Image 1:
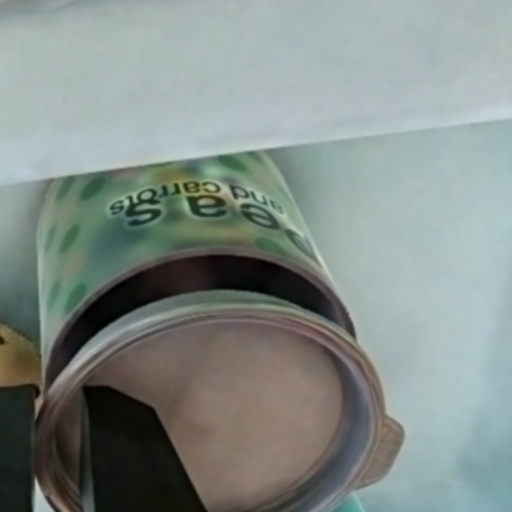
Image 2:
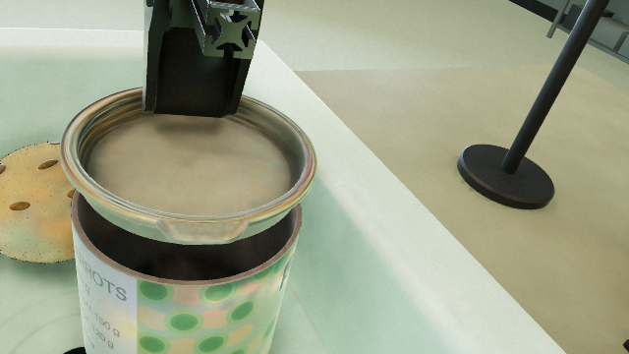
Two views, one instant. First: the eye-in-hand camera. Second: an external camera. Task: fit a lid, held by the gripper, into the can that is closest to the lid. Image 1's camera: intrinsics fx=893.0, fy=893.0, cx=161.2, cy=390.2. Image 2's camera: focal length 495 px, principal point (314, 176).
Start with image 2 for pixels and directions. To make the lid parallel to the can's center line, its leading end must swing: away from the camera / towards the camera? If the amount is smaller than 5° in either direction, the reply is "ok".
ok
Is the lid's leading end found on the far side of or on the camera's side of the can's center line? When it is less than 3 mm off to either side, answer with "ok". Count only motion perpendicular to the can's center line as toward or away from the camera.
ok
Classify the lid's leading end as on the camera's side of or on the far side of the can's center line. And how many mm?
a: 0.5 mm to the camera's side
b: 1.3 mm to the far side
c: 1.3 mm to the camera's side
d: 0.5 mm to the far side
b
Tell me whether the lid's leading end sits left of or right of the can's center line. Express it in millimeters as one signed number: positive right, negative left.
-0.3
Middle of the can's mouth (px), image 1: (202, 383)
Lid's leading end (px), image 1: (204, 416)
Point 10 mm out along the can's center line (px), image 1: (210, 416)
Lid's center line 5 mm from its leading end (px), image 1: (208, 434)
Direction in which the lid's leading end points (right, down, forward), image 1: [-0.12, -0.65, 0.75]
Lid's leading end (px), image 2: (195, 169)
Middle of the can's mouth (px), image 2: (193, 200)
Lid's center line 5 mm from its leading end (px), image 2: (196, 154)
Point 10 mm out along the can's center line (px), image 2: (196, 171)
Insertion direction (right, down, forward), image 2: [-0.21, 0.79, 0.57]
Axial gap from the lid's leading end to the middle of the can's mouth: 9.8 mm
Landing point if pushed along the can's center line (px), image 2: (192, 197)
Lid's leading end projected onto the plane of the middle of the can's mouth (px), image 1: (196, 383)
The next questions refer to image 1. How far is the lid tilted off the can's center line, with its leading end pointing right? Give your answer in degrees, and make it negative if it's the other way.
+0.1
